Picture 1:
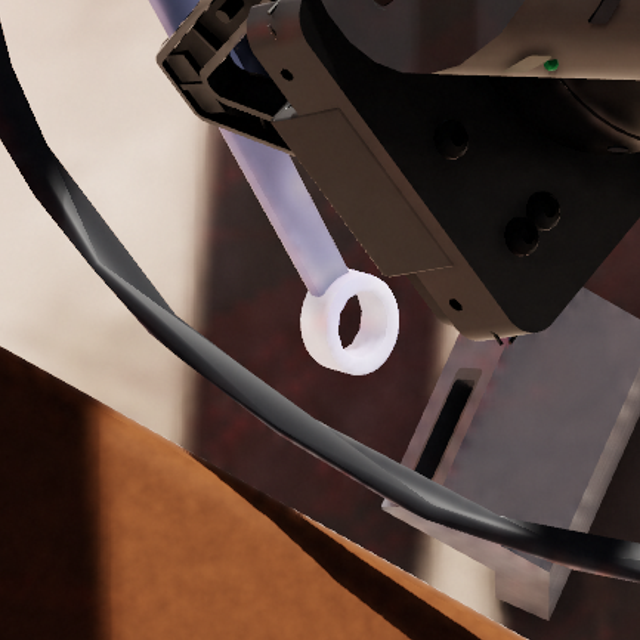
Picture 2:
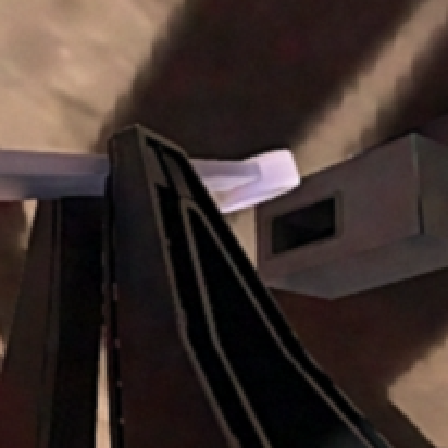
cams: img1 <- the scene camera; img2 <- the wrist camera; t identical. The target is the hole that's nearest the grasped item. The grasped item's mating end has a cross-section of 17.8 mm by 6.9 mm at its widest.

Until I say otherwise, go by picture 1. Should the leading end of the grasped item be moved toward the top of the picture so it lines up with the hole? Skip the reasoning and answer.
no
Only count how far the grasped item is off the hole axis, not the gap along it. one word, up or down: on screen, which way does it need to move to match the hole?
down
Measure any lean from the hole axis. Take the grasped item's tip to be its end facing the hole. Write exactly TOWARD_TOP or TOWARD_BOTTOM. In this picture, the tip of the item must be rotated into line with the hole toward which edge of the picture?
TOWARD_TOP
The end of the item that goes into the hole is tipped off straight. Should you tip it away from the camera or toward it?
toward
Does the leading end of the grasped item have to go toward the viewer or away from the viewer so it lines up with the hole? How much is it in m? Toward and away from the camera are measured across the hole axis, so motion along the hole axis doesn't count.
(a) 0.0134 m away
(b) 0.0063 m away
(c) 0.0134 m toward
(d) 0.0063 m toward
d
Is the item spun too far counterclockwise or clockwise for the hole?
Counterclockwise
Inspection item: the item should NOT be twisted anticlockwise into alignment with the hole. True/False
True
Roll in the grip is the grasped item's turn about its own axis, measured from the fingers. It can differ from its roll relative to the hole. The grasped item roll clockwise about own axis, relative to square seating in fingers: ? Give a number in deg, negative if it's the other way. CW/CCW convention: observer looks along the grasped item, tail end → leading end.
1
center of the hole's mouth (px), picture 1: (443, 429)
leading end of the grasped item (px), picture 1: (371, 360)
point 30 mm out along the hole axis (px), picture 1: (299, 349)
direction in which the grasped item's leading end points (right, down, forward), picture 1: [0.40, 0.76, 0.51]
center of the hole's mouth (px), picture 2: (302, 226)
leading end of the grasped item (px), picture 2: (268, 181)
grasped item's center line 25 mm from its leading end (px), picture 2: (221, 182)
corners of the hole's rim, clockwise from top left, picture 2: (270, 219), (334, 195), (336, 234), (271, 255)
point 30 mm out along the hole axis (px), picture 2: (194, 197)
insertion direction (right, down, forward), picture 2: [0.75, 0.32, 0.58]
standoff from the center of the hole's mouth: 0.0151 m
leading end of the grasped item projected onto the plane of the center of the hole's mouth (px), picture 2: (320, 196)
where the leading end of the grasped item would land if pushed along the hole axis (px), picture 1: (443, 400)
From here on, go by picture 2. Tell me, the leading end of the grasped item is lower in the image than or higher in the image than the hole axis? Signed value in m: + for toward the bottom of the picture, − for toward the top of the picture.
-0.0072
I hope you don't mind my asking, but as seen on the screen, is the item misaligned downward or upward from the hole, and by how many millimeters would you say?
Upward, 7.2 mm
